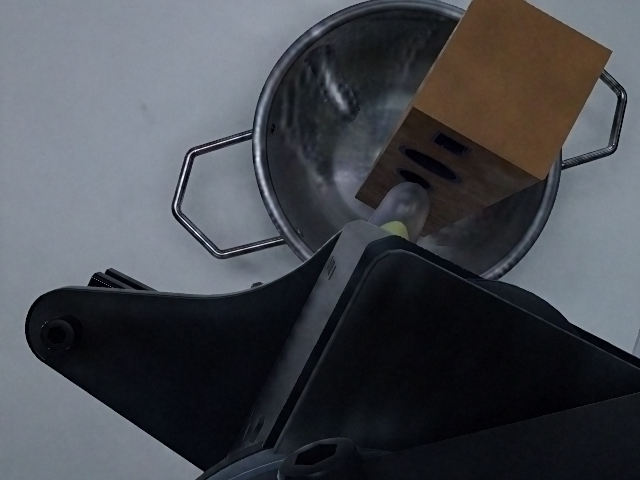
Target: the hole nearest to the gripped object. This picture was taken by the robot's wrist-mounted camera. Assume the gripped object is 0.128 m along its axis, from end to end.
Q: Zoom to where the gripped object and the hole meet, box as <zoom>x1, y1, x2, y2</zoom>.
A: <zoom>370, 130, 490, 250</zoom>
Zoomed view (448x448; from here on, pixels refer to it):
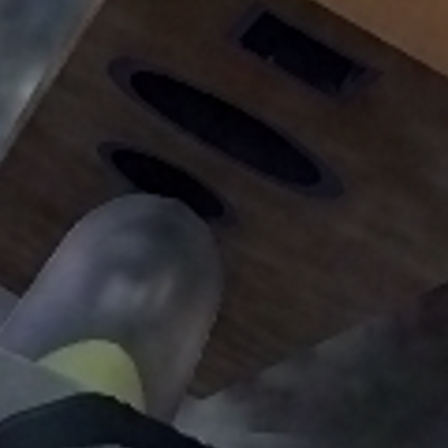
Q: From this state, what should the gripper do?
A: Tilt the gripped object's back end 22° toward the camera, pivoting on its leading end. Move the gripped object 2.1 mm toward the camera. Then push it straight in.
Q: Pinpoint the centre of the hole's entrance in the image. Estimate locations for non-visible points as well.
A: x=225, y=127
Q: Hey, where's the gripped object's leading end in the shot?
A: x=183, y=201
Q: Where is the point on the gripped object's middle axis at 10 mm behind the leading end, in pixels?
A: x=104, y=337
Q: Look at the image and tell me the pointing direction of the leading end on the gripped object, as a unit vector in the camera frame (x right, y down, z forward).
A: [0.46, -0.85, -0.25]
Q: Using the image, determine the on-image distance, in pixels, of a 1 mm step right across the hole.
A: 16.1
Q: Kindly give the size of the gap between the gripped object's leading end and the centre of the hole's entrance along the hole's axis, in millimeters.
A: 4.9
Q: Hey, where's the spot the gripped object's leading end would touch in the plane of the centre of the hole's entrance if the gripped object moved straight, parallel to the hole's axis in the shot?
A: x=219, y=136
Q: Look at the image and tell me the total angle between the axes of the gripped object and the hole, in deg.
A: 22
